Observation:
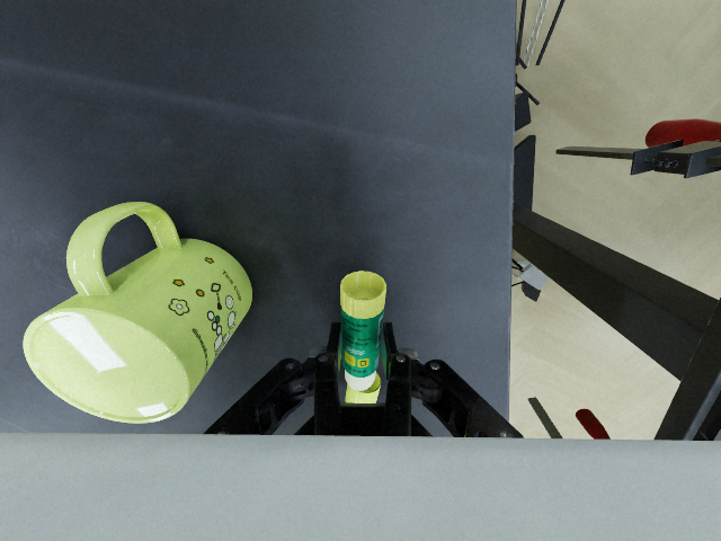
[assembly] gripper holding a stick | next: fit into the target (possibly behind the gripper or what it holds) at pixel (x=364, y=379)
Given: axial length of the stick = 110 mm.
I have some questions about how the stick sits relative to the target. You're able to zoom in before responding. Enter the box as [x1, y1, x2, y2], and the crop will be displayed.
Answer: [290, 250, 480, 440]
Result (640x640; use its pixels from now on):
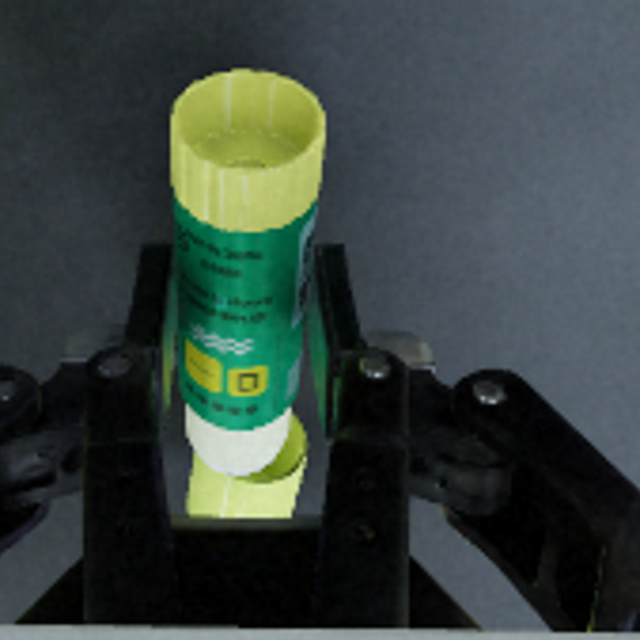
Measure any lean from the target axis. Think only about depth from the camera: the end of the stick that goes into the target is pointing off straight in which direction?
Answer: Away from the camera
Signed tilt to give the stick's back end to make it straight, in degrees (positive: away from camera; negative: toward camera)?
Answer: +13°
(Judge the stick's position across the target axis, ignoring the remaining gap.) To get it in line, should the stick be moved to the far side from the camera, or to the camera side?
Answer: To the far side from the camera, 8.9 mm.
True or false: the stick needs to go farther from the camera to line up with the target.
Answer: True
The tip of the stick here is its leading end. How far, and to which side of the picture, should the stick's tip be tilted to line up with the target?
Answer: 5° to the left
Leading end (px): [236, 431]
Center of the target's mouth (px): [253, 436]
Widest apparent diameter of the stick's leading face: 93 px
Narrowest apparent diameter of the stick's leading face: 86 px
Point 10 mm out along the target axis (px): [258, 410]
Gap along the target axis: 10.2 mm
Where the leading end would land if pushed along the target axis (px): [231, 458]
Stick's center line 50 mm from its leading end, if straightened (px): [266, 282]
